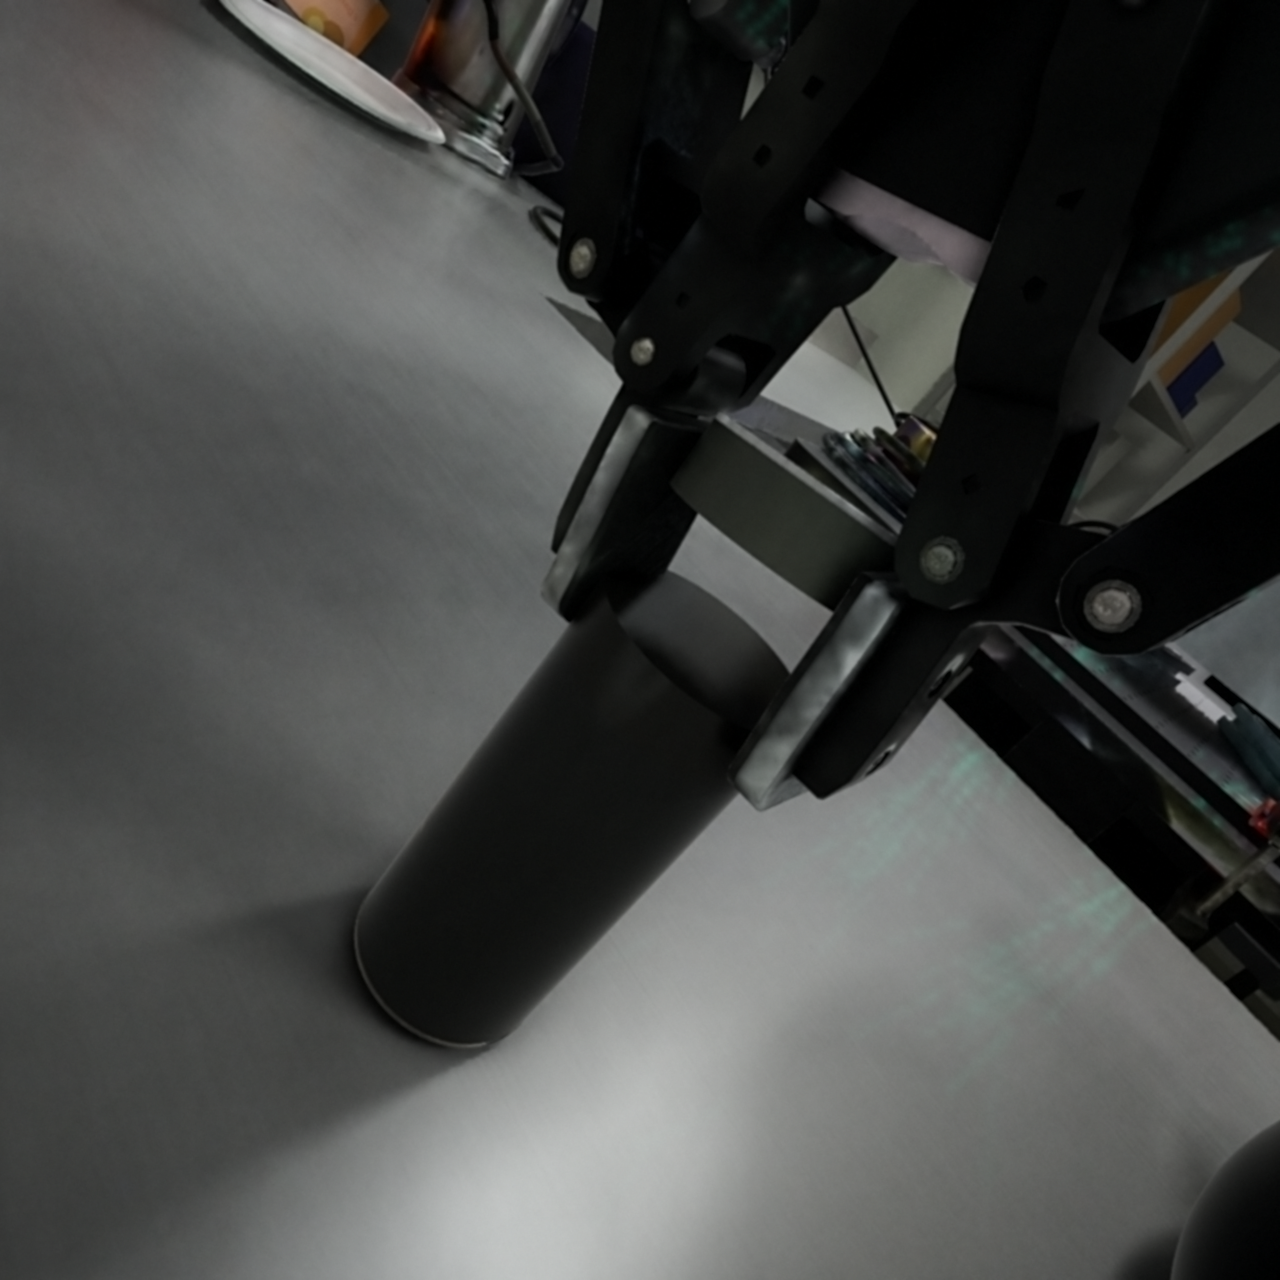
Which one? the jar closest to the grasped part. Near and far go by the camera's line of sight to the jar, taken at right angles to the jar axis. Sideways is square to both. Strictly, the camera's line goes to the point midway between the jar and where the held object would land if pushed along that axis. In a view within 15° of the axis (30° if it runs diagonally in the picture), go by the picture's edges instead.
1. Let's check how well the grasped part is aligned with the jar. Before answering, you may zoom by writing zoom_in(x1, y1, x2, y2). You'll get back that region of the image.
zoom_in(530, 430, 940, 840)
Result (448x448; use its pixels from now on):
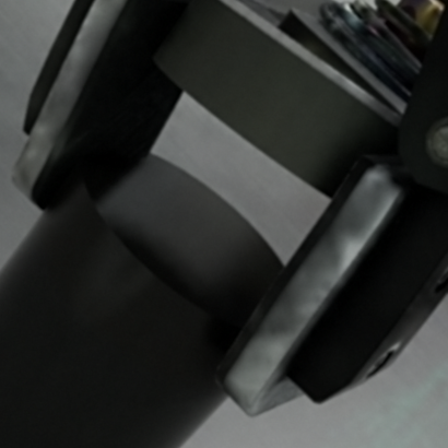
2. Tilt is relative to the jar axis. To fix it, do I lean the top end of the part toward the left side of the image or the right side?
Right side
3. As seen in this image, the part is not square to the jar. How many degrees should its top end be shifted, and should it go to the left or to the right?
3 degrees, to the right
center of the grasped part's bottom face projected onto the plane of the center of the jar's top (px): x=193, y=230
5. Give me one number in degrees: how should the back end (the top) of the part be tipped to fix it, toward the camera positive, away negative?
+10°
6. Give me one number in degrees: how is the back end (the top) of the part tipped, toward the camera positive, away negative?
-10°
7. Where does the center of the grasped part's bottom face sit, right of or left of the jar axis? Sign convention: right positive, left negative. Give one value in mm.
-0.4
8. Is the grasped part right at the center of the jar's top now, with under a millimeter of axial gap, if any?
no
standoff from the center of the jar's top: 17.9 mm
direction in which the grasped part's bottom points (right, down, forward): [-0.57, 0.79, 0.25]
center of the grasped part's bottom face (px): x=269, y=139
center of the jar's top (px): x=195, y=232
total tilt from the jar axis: 10 degrees
